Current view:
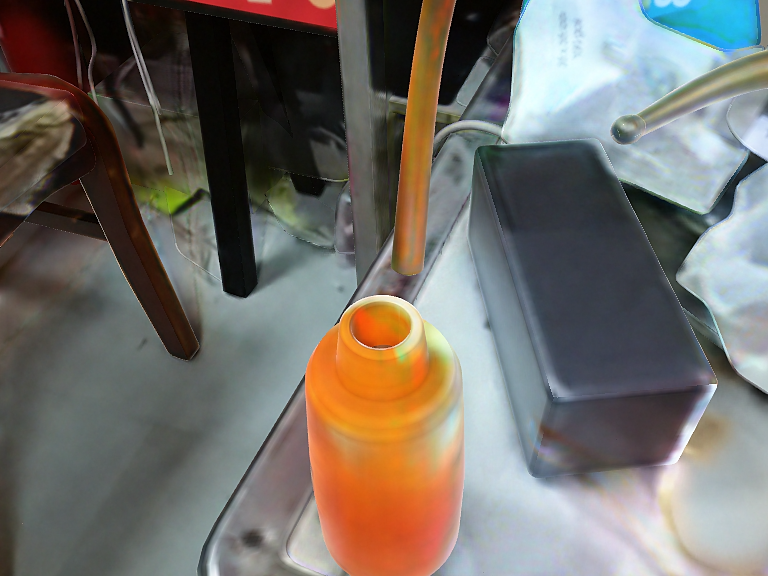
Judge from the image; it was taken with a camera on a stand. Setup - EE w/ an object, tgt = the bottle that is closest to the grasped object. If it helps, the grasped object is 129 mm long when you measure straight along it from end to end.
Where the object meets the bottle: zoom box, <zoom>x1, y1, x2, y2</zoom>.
<zoom>250, 80, 580, 410</zoom>
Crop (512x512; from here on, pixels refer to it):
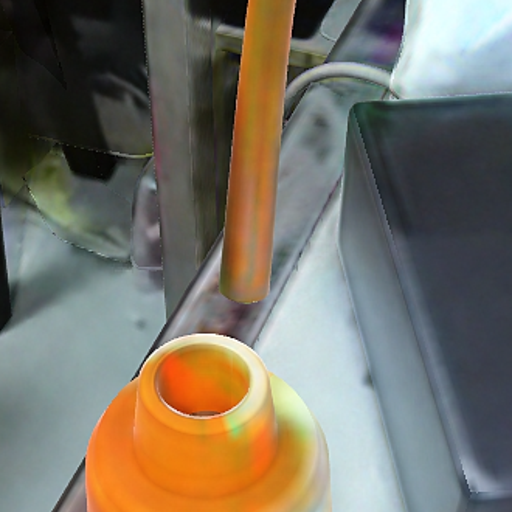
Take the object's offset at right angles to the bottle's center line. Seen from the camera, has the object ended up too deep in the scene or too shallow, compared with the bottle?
Too shallow
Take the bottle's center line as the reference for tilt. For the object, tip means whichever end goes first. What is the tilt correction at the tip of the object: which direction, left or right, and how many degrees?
Right, 9°
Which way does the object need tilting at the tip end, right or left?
Right
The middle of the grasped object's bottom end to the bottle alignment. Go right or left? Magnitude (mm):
5.9 mm left
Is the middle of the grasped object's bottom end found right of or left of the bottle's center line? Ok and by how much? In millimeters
5.9 mm right
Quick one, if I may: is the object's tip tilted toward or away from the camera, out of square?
Toward
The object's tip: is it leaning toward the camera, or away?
toward
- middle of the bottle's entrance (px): (203, 379)
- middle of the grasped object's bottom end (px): (242, 295)
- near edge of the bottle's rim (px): (204, 416)
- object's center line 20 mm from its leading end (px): (265, 160)
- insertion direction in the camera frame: [0.03, 0.69, 0.72]
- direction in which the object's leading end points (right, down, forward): [-0.13, 0.83, 0.54]
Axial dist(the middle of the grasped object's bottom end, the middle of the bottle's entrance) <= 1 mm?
no
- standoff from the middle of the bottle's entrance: 25.3 mm
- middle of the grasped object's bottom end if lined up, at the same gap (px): (197, 259)
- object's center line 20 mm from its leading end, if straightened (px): (241, 178)
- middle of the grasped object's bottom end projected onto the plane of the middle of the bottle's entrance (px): (243, 415)
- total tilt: 16°
